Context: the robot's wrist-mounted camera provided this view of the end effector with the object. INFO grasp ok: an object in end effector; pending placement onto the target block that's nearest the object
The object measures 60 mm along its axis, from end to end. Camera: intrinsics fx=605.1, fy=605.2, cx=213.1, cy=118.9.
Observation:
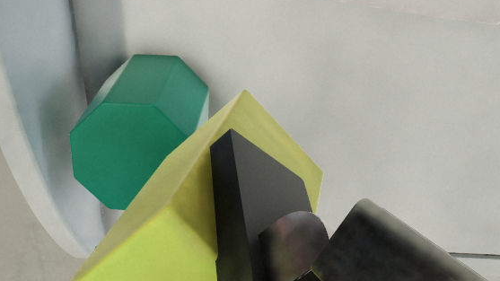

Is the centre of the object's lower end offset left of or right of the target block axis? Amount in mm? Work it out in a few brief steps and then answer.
Leading end at (243, 164), target block at (132, 161)
Gap along the axis ≈ 19.2 mm
Pushed straight on, it lands at (248, 129)
Its miss has a component of 101.1 px right
Scale that way ≈ 3.45 px/mm
Offset = 101.1 / 3.45 = 29.3 mm
=> 29.3 mm right
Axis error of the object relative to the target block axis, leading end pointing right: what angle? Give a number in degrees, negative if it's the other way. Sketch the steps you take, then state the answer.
Leading end at (243, 164)
30 mm back along its center line: (214, 224)
If it were straight, that would be at (232, 238)
The difference has a component of 21.3 px left
At about 4.76 px/mm, that's 21.3 / 4.76 = 4.5 mm
Its rear end leans asin(4.5 / 30) = 9° that way, so its leading end points right
=> +9
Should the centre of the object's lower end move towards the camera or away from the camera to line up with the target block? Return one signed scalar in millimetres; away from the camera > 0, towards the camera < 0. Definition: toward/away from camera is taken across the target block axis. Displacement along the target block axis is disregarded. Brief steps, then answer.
Leading end at (243, 164), target block at (132, 161)
Gap along the axis ≈ 19.2 mm
Pushed straight on, it lands at (248, 129)
Its miss has a component of 65.4 px towards the camera
Scale that way ≈ 2.96 px/mm
Offset = 65.4 / 2.96 = 22.1 mm
=> +22.1
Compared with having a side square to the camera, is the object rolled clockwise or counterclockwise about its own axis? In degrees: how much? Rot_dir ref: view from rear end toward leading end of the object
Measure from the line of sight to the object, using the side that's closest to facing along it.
23° clockwise
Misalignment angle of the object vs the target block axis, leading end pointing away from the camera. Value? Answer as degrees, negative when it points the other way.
+4
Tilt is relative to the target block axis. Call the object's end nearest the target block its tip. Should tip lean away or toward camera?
toward
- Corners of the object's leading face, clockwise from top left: (165, 157), (245, 86), (325, 172), (240, 235)
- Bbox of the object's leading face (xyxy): [165, 86, 325, 235]
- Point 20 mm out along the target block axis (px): (114, 199)
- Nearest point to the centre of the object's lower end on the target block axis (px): (115, 197)
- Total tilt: 9°
